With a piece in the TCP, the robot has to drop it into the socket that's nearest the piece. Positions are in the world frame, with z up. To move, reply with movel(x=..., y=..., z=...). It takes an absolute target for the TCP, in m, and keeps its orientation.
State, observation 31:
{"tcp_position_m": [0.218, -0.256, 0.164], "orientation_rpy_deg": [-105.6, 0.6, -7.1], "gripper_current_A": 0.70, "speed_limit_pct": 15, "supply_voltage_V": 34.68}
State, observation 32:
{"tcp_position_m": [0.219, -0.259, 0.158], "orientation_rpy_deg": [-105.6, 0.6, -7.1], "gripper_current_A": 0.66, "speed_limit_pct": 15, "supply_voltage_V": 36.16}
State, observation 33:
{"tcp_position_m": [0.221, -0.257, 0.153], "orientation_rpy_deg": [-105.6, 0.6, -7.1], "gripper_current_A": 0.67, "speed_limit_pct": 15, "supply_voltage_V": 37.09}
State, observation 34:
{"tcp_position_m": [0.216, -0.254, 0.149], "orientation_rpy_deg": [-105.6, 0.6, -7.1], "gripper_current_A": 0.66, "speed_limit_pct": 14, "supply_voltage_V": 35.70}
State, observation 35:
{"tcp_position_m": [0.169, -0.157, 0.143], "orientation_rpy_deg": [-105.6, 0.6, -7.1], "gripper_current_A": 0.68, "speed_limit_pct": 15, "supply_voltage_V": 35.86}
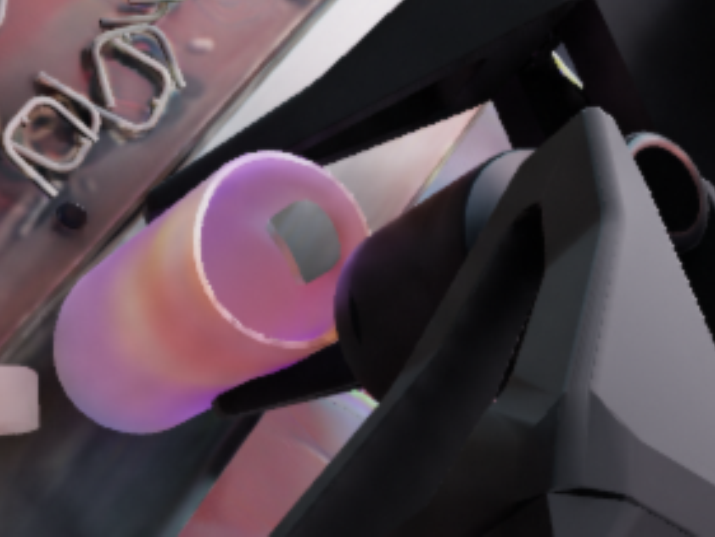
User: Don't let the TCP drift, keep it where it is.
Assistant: movel(x=0.169, y=-0.157, z=0.143)
